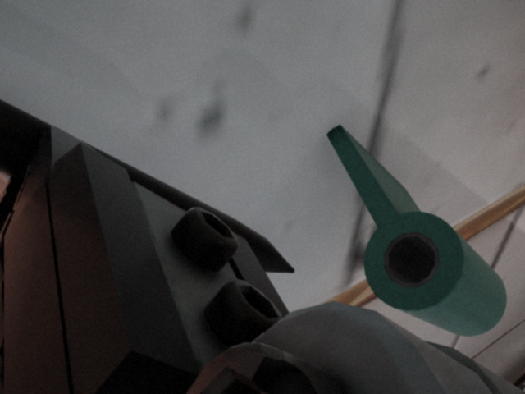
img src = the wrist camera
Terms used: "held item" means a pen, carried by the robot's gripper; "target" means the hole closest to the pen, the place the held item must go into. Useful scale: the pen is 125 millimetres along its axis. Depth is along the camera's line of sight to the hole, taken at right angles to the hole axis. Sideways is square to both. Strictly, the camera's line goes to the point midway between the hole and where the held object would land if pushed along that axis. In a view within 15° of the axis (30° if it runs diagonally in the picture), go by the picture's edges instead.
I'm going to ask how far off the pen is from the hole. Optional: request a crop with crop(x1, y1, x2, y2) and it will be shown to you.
crop(210, 144, 460, 394)
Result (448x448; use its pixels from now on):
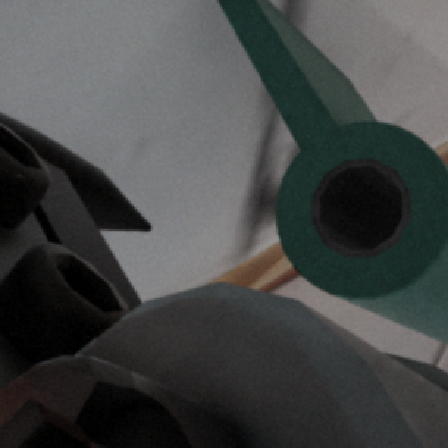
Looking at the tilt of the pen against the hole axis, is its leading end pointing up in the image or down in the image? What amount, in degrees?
down, 1°
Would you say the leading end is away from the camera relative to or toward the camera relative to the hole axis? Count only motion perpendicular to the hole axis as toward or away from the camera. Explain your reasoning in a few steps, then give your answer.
Leading end at (148, 227), hole at (360, 207)
Gap along the axis ≈ 29.4 mm
Pushed straight in, it lands at (241, 266)
Its miss has a component of 78.4 px away from the camera
Scale that way ≈ 6.66 px/mm
Offset = 78.4 / 6.66 = 11.8 mm
Final answer: away
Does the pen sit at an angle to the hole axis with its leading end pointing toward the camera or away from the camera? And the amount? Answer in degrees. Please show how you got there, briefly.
Leading end at (148, 227)
10 mm back along its center line: (100, 205)
If it were straight, that would be at (108, 211)
The difference has a component of 10.7 px away from the camera
At about 7.32 px/mm, that's 10.7 / 7.32 = 1.5 mm
Its back end leans asin(1.5 / 10) = 9° that way, so its leading end points toward the camera
Final answer: toward, 9°
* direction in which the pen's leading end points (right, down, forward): [0.60, 0.35, 0.72]
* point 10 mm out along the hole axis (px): (337, 192)
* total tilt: 8°
